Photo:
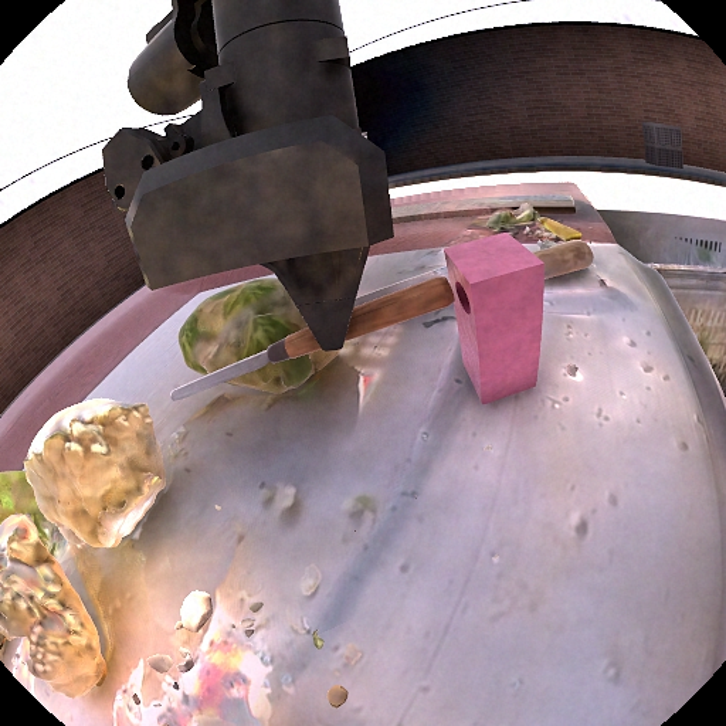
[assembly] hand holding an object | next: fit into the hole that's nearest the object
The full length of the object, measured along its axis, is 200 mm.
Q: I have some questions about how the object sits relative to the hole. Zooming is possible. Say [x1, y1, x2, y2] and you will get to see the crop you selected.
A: [360, 200, 550, 390]
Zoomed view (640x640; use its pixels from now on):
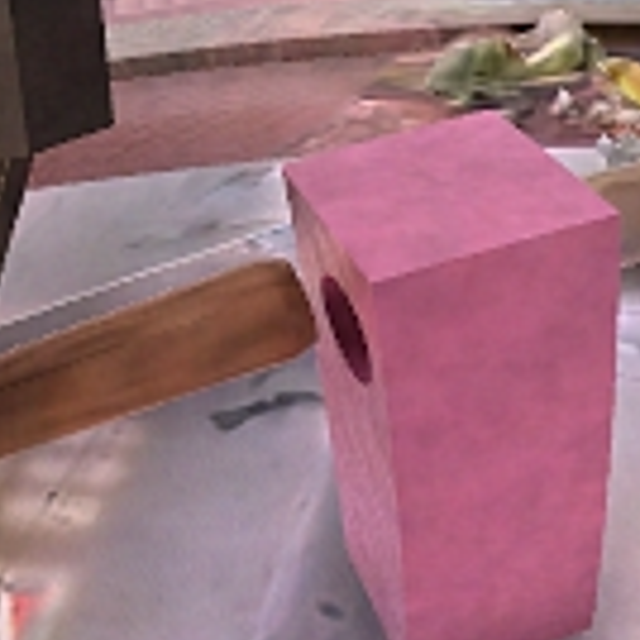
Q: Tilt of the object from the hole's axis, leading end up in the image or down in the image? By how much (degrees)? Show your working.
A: Leading end at (306, 297)
30 mm back along its center line: (130, 359)
If it were straight, that would be at (128, 352)
The difference has a component of 6.8 px down in the image
At about 6.28 px/mm, that's 6.8 / 6.28 = 1.1 mm
Its back end leans asin(1.1 / 30) = 2° that way, so its leading end points up in the image
Answer: 2° up
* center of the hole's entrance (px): (345, 328)
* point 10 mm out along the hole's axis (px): (284, 347)
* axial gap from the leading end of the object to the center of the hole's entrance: 2.5 mm
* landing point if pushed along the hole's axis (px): (320, 293)
